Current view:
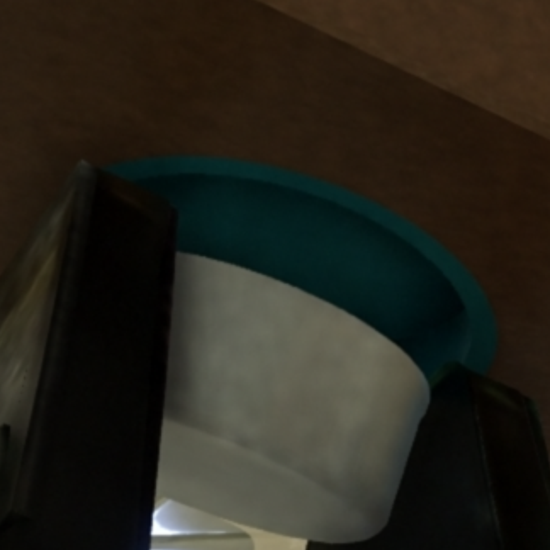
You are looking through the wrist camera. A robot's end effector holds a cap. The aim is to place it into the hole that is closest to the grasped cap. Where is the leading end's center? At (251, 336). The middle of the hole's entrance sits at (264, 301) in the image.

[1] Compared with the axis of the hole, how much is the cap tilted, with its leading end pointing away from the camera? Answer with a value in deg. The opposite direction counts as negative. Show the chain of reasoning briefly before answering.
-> Leading end at (251, 336)
10 mm back along its center line: (203, 463)
If it were straight, that would be at (215, 457)
The difference has a component of 11.8 px away from the camera
At about 6.06 px/mm, that's 11.8 / 6.06 = 1.9 mm
Its back end leans asin(1.9 / 10) = 11° that way, so its leading end points towards the camera
So: -11

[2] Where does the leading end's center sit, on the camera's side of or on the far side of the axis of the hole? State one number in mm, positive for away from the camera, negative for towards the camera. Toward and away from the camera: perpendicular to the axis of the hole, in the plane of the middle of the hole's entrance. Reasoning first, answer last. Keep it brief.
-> Leading end at (251, 336), hole at (264, 301)
Gap along the axis ≈ 4.9 mm
Pushed straight in, it lands at (267, 281)
Its miss has a component of 20.1 px towards the camera
Scale that way ≈ 6.72 px/mm
Offset = 20.1 / 6.72 = 3.0 mm
So: -3.0

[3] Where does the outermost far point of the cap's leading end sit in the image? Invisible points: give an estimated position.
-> (238, 387)

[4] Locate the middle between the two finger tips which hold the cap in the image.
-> (240, 371)

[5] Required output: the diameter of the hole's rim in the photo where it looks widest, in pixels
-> 419

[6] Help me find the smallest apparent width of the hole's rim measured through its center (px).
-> 211

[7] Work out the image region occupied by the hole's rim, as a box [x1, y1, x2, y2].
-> [64, 173, 470, 407]

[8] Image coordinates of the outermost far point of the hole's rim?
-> (237, 394)

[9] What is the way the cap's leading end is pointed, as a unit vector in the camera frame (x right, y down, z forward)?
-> [0.32, -0.82, 0.47]
